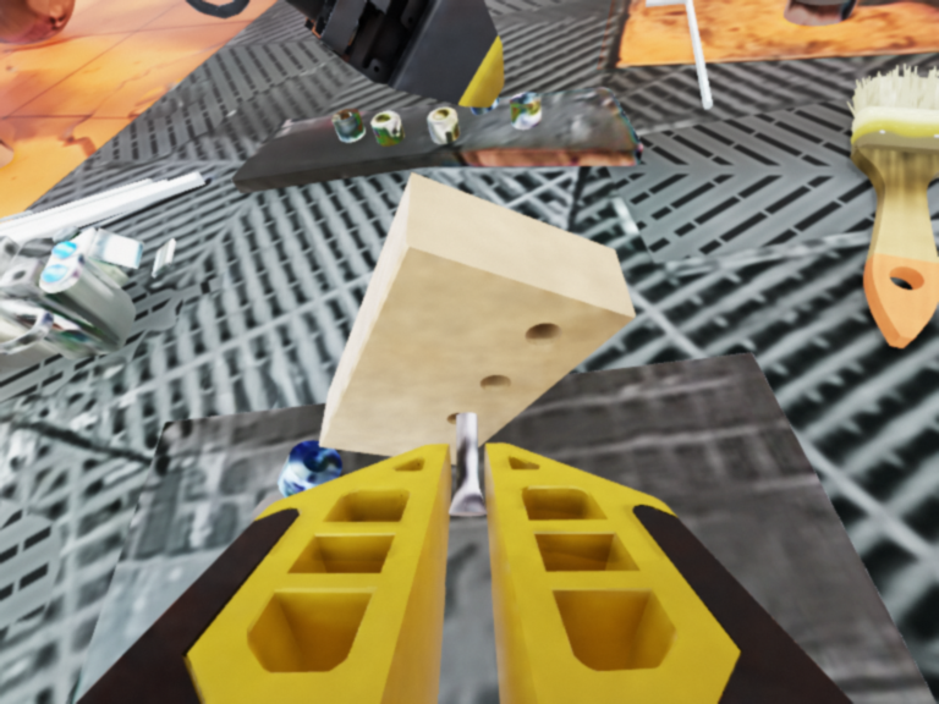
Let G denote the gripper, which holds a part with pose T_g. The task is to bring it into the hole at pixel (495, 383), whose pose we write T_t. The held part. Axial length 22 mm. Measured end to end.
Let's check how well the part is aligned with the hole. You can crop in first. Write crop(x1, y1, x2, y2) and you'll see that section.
crop(380, 320, 600, 540)
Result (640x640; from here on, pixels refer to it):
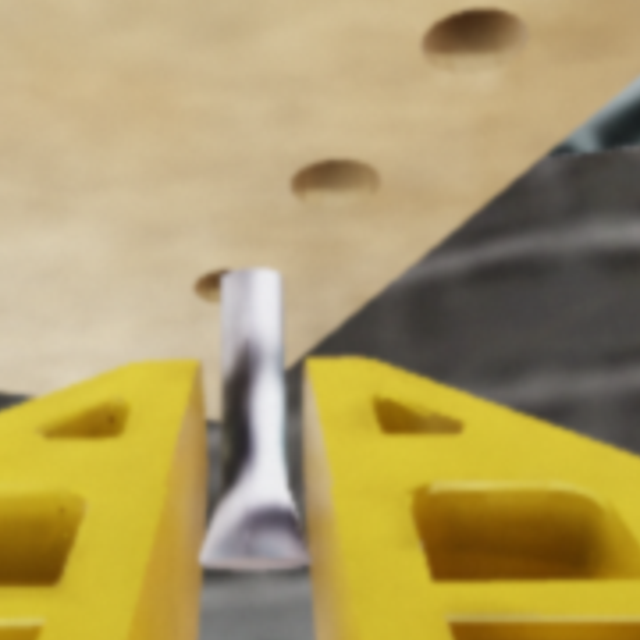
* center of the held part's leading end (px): (251, 278)
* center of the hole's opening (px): (335, 183)
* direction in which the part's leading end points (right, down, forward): [-0.01, -0.89, 0.45]
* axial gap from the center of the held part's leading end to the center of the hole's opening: 7.6 mm
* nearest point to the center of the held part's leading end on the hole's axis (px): (341, 265)
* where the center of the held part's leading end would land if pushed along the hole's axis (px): (249, 197)

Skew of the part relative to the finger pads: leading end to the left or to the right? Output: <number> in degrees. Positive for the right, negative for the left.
0

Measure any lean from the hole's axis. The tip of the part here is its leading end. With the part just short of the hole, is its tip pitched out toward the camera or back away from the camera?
Out toward the camera

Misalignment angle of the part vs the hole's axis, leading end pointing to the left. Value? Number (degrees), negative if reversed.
-1
